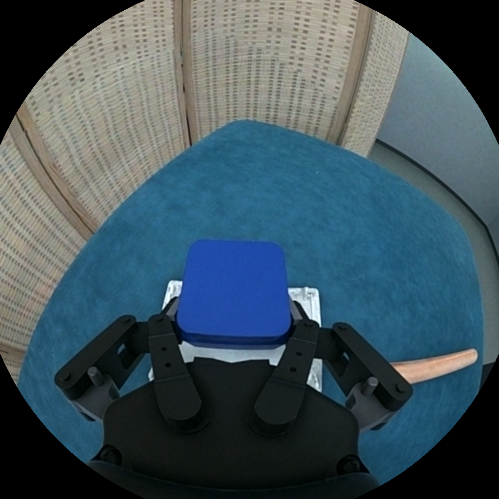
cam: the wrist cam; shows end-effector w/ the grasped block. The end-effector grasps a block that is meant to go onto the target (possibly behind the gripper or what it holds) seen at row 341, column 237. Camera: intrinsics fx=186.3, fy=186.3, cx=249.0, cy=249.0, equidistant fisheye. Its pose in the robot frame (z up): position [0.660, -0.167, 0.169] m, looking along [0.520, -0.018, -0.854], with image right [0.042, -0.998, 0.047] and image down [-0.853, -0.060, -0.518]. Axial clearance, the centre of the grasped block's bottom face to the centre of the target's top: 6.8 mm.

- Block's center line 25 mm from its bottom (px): [235, 301]
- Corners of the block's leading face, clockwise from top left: [201, 276], [271, 278], [275, 349], [193, 346]
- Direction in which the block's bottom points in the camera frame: [-0.06, 0.58, 0.81]
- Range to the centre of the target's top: 16.0 cm
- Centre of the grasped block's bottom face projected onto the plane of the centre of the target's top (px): [235, 313]

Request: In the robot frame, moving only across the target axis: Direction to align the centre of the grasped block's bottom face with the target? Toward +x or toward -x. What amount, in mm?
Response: 24.6 mm -x

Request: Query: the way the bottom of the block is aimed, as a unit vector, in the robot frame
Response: [-0.08, 0.01, -1.00]

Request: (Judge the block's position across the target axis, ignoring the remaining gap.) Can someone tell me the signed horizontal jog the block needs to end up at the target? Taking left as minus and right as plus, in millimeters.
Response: +2.4 mm

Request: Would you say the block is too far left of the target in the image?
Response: Yes

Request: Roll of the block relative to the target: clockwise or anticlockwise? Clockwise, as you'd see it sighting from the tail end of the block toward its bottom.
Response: Anticlockwise

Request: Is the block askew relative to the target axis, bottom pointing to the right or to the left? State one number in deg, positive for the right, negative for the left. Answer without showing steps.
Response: -1

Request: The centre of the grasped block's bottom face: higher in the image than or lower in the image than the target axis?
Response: Higher

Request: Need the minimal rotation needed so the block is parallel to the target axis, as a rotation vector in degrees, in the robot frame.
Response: [-1, -4, 0]

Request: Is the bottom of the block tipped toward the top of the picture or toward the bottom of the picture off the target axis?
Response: Down

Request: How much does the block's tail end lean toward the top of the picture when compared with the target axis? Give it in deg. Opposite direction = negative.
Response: 4
